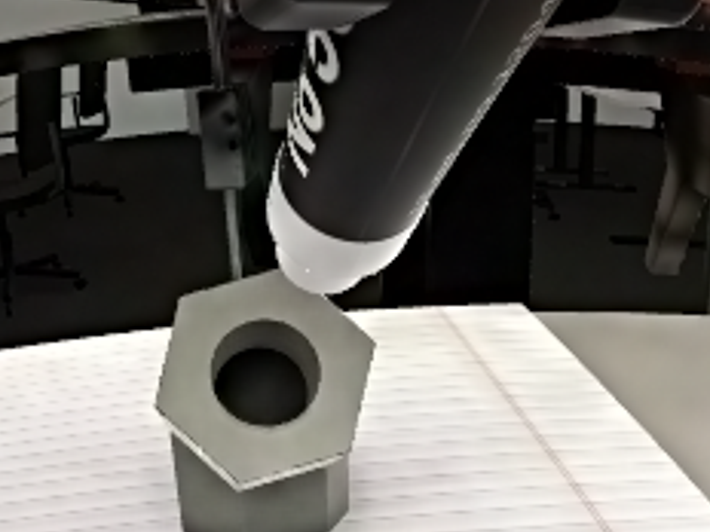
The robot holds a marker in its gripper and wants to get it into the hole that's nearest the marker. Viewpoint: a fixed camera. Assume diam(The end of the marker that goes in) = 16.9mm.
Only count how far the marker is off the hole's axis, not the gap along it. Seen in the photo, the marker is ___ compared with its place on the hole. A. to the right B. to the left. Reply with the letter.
A
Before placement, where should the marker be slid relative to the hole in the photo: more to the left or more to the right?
It should be slid more to the left.
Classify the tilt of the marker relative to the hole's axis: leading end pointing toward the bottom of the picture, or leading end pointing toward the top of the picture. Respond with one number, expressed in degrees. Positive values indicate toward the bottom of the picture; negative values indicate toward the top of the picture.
6
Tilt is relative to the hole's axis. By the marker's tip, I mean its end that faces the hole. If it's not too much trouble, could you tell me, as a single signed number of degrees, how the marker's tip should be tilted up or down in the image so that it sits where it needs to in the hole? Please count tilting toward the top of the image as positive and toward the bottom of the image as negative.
+6°
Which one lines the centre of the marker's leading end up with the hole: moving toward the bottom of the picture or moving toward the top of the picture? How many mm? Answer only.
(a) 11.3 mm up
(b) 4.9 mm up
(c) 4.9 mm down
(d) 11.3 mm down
d
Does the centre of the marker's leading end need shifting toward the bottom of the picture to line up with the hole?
yes
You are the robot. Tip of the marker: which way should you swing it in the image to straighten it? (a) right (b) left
a
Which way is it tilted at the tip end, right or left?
left
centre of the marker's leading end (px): (322, 252)
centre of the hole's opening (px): (265, 372)
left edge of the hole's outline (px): (210, 372)
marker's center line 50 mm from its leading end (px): (409, 44)
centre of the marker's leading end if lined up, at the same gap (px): (274, 334)
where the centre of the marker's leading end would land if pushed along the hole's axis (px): (303, 307)
